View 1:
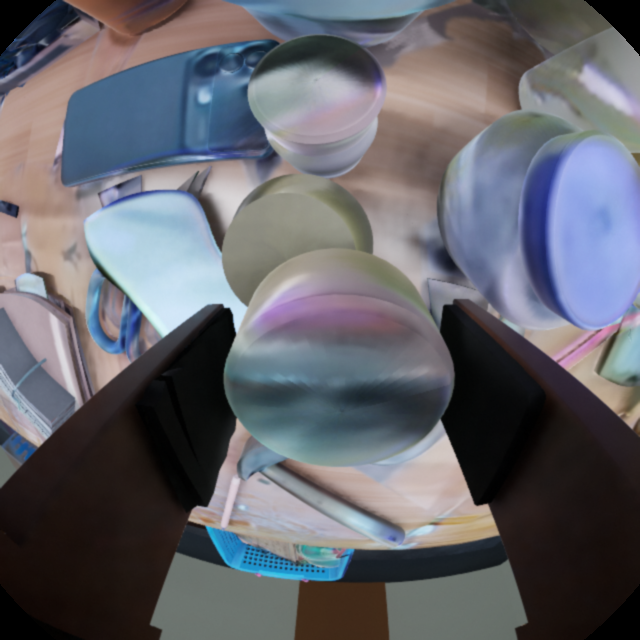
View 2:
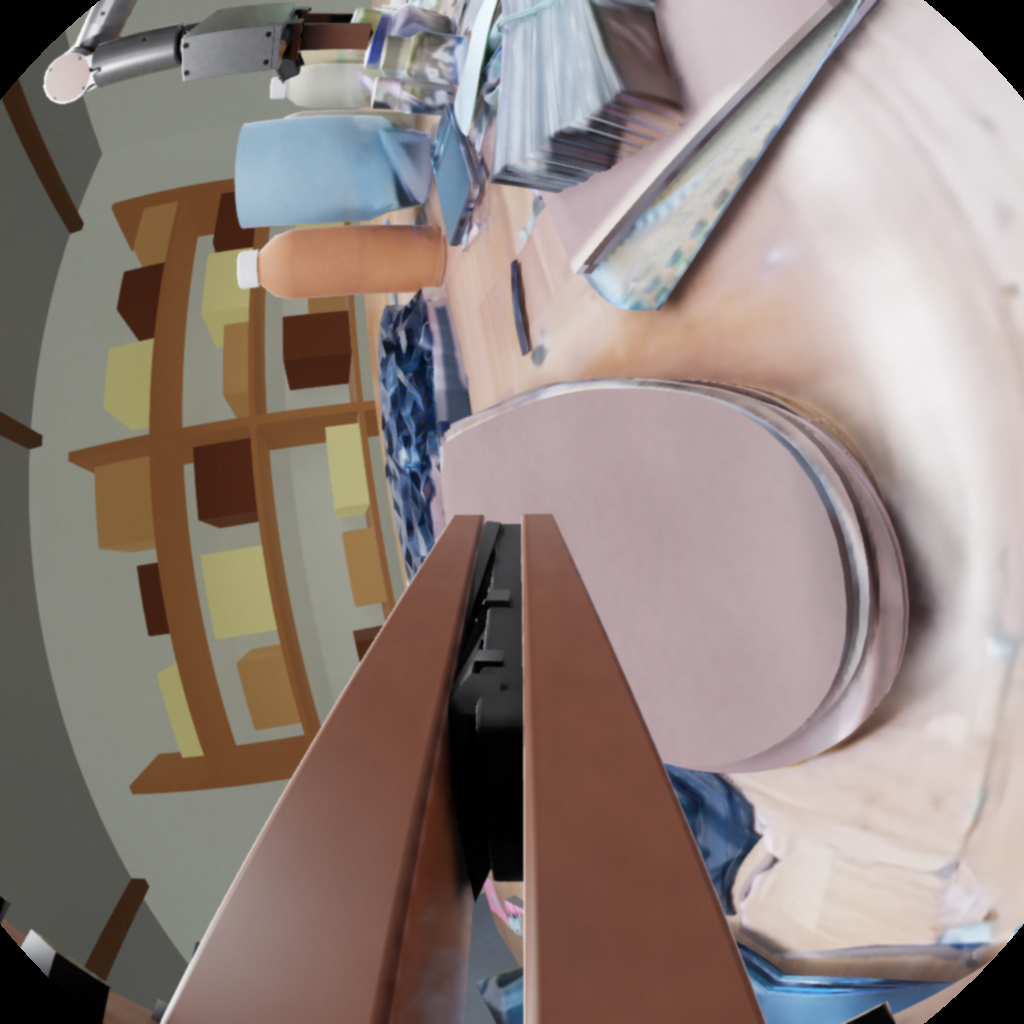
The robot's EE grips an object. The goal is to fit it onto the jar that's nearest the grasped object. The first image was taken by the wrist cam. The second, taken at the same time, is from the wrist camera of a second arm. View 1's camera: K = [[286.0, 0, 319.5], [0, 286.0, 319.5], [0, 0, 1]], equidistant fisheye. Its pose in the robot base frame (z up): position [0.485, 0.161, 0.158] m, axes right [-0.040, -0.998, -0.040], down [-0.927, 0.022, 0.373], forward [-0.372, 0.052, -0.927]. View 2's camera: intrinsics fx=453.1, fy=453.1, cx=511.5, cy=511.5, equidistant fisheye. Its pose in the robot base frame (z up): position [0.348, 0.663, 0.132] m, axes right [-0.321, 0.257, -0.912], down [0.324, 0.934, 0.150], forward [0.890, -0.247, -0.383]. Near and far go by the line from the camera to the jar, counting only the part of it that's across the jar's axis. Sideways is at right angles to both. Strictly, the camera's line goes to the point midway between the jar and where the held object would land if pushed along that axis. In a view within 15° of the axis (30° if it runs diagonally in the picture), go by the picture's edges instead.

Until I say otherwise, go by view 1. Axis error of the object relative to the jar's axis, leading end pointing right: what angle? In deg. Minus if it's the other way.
-3

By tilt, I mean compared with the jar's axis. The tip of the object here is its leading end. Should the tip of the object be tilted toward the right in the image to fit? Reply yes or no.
yes

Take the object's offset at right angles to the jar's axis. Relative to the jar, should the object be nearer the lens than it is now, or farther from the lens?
Nearer

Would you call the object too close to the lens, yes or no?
No

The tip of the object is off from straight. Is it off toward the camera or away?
toward
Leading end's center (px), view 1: (337, 342)
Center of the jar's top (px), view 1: (287, 260)
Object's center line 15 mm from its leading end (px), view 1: (338, 384)
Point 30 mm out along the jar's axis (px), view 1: (262, 289)
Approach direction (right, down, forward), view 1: [0.04, -0.37, 0.93]
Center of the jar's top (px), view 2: (383, 52)
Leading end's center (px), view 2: (372, 32)
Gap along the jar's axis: 13 mm
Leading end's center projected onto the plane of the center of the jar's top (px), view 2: (386, 33)
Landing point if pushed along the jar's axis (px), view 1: (337, 321)
